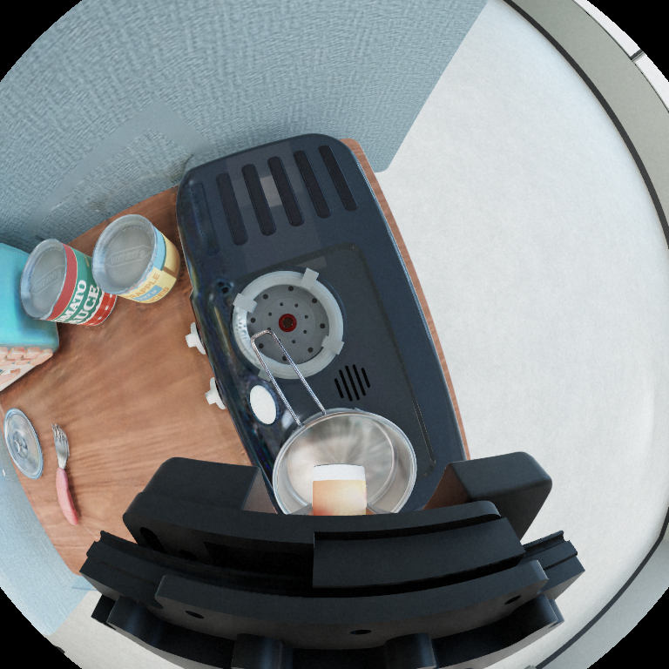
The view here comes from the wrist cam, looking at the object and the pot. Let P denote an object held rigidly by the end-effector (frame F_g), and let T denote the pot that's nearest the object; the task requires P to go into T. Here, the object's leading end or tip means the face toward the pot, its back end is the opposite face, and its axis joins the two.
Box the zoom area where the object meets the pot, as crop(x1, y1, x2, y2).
crop(200, 320, 510, 630)
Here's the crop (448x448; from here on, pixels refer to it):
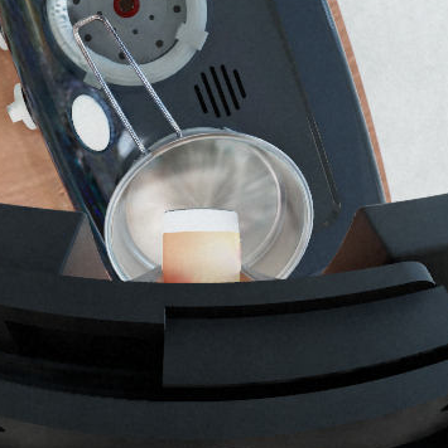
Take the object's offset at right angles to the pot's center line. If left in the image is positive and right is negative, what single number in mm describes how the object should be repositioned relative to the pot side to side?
-10.2 mm
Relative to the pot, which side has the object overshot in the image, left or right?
Left
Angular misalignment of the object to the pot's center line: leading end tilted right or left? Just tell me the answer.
Right
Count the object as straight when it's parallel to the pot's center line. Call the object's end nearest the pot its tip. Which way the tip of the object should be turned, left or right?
It should be turned to the left.
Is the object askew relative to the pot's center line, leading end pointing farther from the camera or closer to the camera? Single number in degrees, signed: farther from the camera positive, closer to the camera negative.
-9.2
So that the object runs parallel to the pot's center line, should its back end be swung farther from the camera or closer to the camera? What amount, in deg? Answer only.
Closer, 9.2 deg
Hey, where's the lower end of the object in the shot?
(199, 262)
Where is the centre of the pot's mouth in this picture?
(214, 234)
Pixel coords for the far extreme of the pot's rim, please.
(240, 305)
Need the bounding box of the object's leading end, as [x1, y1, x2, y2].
[162, 205, 236, 308]
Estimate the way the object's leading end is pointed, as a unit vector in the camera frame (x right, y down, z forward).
[-0.02, -0.16, 0.99]
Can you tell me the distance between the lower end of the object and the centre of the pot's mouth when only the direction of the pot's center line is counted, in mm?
24.3 mm
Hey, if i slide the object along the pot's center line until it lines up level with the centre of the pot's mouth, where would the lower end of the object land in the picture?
(191, 237)
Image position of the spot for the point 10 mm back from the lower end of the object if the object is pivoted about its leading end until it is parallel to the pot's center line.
(203, 275)
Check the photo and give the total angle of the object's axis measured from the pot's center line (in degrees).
13.6 deg
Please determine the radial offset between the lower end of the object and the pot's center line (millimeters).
10.5 mm
